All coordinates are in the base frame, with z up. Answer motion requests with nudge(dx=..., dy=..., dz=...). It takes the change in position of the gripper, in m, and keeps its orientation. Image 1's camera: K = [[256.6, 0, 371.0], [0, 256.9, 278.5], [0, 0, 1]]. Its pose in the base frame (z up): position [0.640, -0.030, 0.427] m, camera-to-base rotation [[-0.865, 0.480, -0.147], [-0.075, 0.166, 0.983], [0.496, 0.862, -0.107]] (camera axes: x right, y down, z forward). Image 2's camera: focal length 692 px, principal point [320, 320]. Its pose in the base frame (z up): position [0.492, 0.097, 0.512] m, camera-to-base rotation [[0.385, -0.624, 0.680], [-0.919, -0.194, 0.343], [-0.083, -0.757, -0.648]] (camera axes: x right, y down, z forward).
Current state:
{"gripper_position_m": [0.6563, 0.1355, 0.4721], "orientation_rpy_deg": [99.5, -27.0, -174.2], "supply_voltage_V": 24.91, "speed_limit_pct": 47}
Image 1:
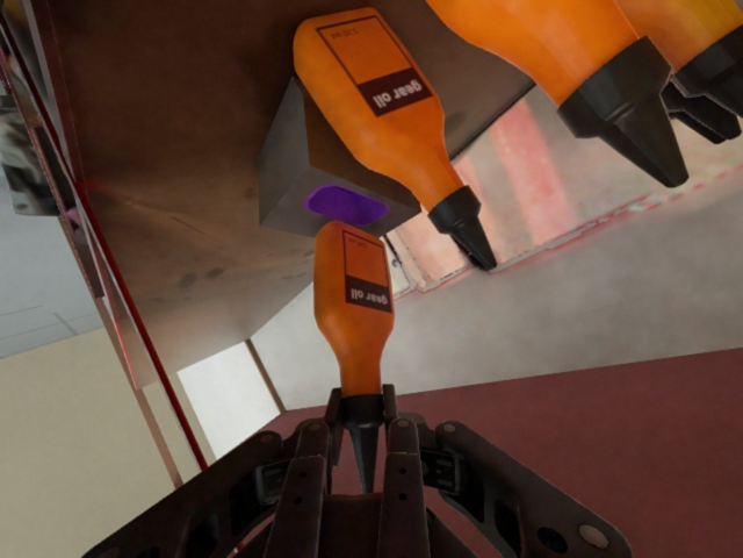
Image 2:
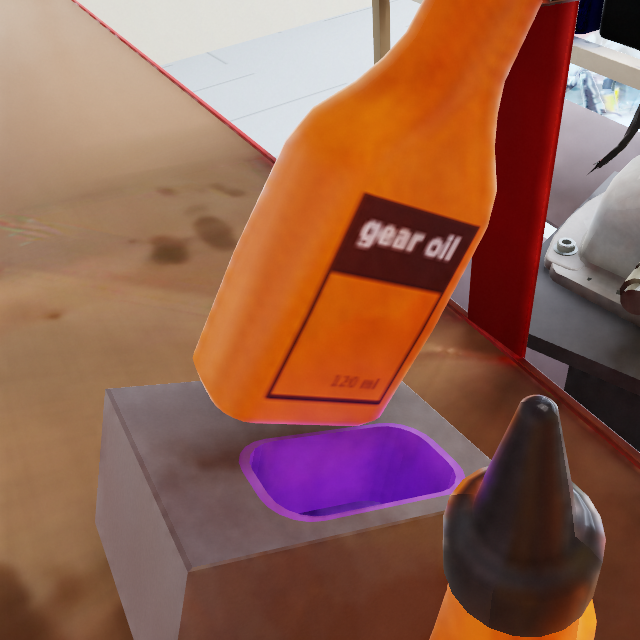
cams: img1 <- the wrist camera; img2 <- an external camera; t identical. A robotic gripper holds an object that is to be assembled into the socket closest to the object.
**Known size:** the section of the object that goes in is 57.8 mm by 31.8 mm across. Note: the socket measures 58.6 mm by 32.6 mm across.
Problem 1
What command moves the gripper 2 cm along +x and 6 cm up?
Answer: nudge(dx=0.0200, dy=0.0000, dz=0.0600)
